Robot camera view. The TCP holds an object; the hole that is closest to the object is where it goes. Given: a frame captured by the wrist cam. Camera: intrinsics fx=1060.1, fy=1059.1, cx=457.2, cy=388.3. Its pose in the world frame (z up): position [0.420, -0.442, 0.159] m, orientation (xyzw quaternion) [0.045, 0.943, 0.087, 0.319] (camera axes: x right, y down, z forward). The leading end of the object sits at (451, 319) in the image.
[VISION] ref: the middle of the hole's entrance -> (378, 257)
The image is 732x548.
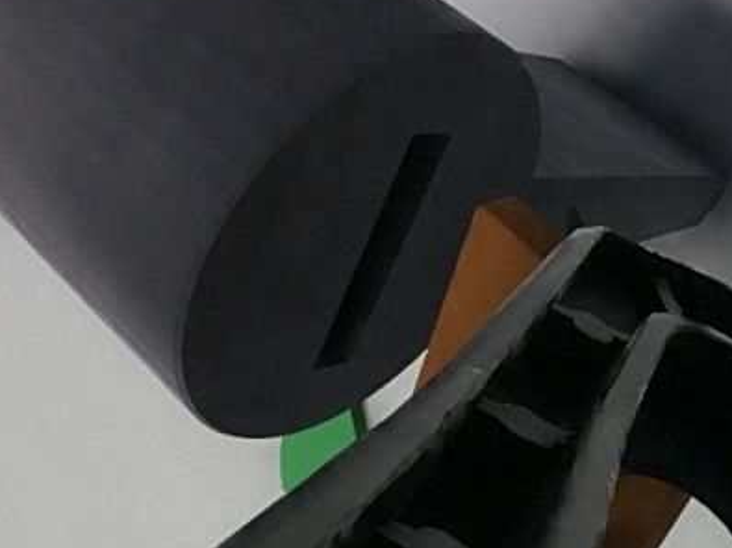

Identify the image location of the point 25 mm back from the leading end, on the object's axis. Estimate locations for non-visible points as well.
(658, 519)

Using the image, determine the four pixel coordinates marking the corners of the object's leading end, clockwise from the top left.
(476, 201), (513, 191), (431, 413), (398, 428)

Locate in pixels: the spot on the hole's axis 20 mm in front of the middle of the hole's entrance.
(526, 384)

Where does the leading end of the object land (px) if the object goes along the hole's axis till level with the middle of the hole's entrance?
(351, 233)

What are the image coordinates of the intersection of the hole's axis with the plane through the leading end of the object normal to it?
(474, 339)

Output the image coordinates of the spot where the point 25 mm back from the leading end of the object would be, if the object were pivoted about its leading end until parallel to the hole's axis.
(674, 509)

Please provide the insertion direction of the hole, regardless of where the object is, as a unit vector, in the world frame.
[0.76, -0.65, 0.00]

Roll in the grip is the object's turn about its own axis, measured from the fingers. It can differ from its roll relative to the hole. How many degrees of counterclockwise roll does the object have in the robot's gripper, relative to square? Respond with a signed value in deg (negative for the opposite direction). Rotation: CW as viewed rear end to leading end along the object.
11

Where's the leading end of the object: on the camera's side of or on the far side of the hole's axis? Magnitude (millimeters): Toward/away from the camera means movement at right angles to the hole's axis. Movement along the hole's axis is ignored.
camera's side, 6.7 mm

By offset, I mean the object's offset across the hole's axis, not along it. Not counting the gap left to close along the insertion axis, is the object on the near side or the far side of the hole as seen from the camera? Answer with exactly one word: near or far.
near

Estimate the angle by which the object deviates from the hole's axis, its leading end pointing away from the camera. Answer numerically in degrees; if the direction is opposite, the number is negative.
4

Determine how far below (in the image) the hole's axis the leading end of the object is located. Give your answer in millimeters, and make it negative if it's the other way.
-0.1

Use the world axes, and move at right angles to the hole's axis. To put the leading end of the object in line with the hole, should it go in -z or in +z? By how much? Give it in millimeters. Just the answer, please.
-z, 5.8 mm

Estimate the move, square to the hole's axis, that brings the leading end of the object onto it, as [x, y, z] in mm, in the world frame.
[2.2, 2.6, -5.8]

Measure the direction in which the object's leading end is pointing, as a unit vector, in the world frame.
[0.75, -0.66, -0.08]

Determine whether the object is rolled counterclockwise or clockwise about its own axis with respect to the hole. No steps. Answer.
counterclockwise

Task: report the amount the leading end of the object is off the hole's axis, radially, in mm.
6.7 mm
